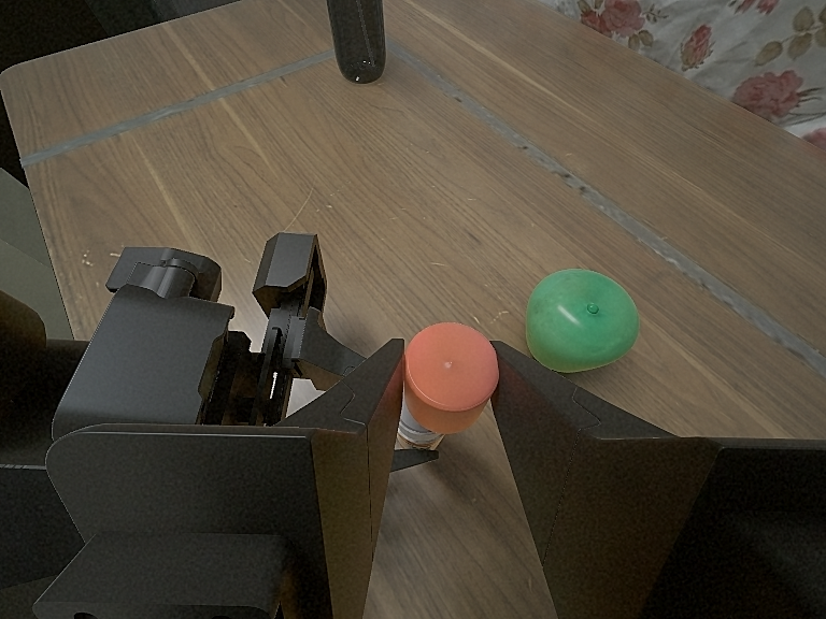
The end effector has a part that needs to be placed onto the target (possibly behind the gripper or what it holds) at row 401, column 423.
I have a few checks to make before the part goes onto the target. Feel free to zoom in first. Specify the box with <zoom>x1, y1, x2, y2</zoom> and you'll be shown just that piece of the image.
<zoom>340, 300, 520, 480</zoom>
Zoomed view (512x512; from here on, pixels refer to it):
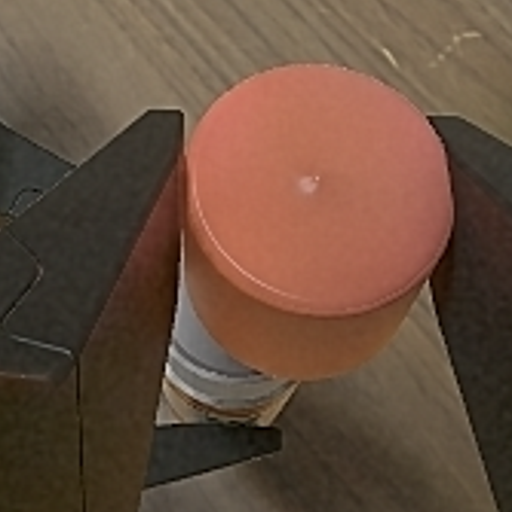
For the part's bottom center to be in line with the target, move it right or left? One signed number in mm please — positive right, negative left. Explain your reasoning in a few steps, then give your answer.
Bottom at (297, 262), target at (237, 289)
Gap along the axis ≈ 17.6 mm
Pushed straight on, it lands at (286, 292)
Its miss has a component of 48.7 px right
Scale that way ≈ 7.38 px/mm
Offset = 48.7 / 7.38 = 6.6 mm
Answer: -6.6
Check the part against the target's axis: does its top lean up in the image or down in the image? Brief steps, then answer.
Bottom at (297, 262)
20 mm back along its center line: (314, 196)
If it were straight, that would be at (315, 214)
The difference has a component of 18.9 px up in the image
At about 9.59 px/mm, that's 18.9 / 9.59 = 2.0 mm
Its top leans asin(2.0 / 20) = 6° that way, so its bottom points down in the image
Answer: Up
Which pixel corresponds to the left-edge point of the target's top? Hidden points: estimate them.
(145, 289)
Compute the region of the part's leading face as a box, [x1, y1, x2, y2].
[183, 157, 412, 380]
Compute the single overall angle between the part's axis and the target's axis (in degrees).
6
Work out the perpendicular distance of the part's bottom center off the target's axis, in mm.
6.6
